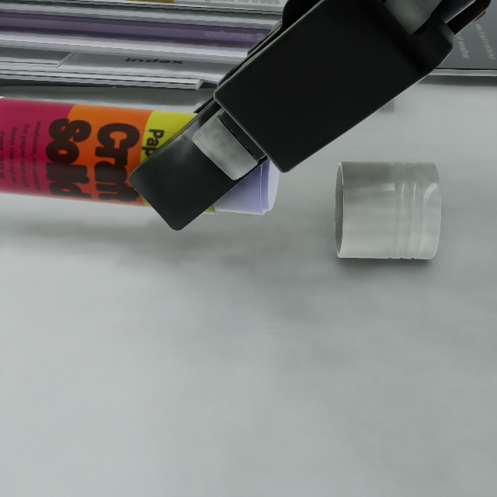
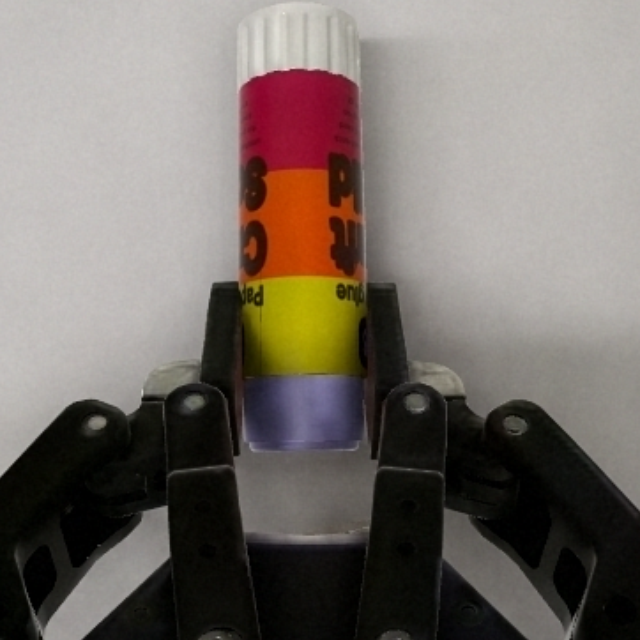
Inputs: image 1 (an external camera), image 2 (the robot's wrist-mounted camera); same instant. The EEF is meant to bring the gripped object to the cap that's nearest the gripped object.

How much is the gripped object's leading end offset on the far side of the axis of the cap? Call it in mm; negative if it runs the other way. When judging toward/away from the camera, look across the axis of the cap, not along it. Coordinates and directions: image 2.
-13.7
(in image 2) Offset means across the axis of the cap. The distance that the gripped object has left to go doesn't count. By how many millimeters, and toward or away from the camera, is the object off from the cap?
13.7 mm toward the camera.
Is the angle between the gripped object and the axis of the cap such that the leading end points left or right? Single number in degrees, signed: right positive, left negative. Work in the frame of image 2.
-10.7
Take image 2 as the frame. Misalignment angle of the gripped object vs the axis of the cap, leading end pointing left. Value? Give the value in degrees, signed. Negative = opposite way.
10.7
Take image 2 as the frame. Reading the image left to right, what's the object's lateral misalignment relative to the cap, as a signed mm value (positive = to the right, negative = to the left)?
-3.7 mm
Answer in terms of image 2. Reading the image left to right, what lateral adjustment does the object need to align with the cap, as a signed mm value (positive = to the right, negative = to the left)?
+3.7 mm
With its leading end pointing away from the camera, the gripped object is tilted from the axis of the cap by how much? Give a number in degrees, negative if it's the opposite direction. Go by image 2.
1.1
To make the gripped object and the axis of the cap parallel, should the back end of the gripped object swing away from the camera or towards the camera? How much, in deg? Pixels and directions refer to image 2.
1.1° away
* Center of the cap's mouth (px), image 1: (339, 209)
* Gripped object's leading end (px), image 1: (274, 170)
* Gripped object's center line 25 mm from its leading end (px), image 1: (191, 162)
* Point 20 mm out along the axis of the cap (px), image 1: (272, 209)
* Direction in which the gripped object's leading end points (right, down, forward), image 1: [0.98, 0.10, -0.15]
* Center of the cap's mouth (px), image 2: (336, 529)
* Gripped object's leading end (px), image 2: (304, 450)
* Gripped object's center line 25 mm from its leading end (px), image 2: (303, 339)
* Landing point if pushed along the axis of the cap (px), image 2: (322, 537)
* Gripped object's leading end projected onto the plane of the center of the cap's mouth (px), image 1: (342, 170)
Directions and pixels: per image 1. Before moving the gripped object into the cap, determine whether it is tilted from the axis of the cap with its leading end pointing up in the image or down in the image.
Down
